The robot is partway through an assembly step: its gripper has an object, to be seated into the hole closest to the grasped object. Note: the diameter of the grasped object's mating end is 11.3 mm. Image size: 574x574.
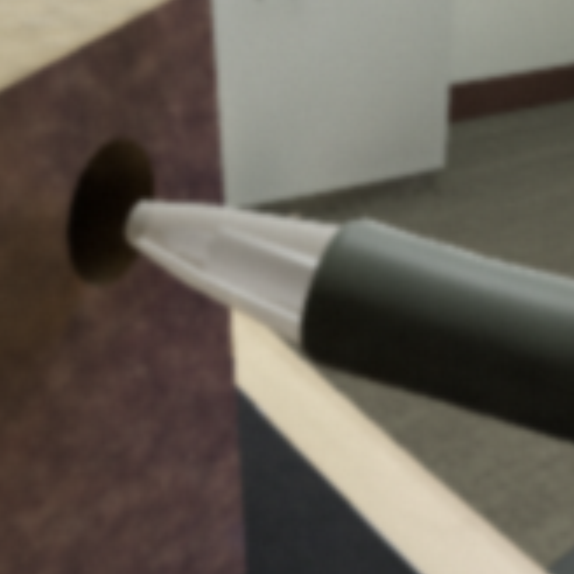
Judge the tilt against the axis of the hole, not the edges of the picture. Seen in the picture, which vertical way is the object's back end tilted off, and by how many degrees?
Down, 6°

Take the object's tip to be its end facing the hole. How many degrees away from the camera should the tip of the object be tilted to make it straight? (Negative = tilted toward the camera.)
3°
